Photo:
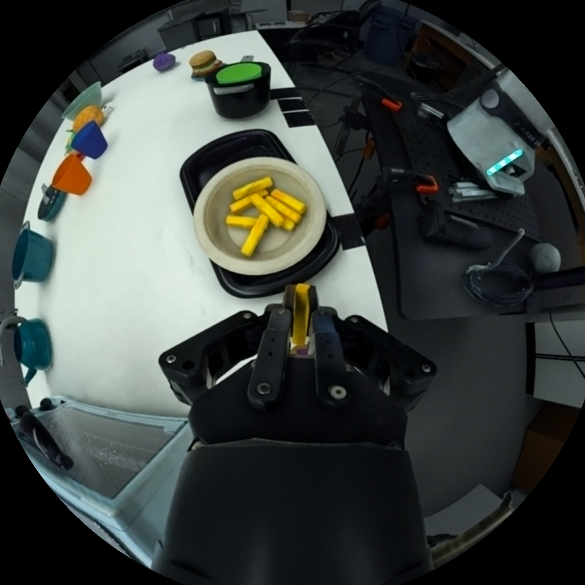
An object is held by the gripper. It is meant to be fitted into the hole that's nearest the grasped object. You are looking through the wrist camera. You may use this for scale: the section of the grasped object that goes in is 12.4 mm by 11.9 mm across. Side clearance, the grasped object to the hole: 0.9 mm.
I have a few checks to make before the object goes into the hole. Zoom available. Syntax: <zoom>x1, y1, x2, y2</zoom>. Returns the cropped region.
<zoom>240, 270, 340, 370</zoom>
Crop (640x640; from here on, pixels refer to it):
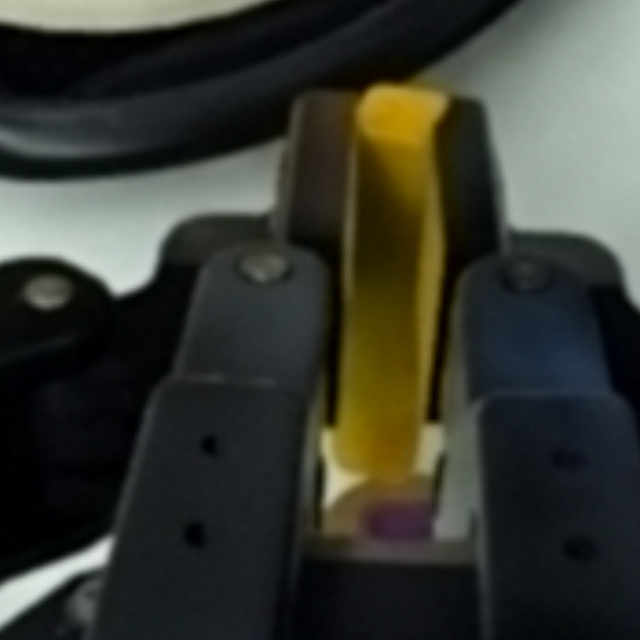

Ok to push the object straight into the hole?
No. Turn the object 16.0 deg counterclockwise, as seen from its back end. Move the object 7.1 mm right and 4.8 mm away from the camera. Then guide it straight in.

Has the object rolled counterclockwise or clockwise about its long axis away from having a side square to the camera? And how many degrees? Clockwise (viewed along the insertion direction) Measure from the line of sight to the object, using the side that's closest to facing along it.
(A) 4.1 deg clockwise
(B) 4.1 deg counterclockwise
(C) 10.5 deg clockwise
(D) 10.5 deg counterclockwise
C

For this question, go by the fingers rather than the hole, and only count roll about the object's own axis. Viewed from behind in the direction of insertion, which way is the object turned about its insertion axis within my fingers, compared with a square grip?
Clockwise
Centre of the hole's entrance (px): (418, 539)
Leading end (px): (377, 458)
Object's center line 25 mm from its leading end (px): (390, 307)
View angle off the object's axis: 48.8 deg
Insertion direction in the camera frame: [-0.06, 0.88, 0.48]
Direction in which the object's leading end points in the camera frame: [-0.05, 0.88, 0.47]
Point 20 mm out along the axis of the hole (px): (432, 437)
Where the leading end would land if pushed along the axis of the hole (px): (366, 557)
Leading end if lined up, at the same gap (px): (432, 441)
